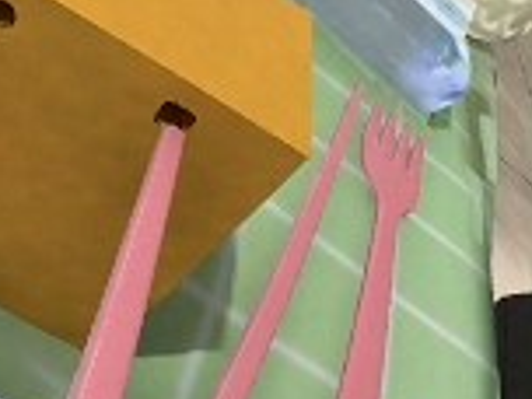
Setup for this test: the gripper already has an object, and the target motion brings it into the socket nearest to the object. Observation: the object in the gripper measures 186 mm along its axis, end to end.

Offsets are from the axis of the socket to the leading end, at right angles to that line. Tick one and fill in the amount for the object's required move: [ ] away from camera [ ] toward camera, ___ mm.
Toward camera, 2.6 mm
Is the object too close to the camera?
No.
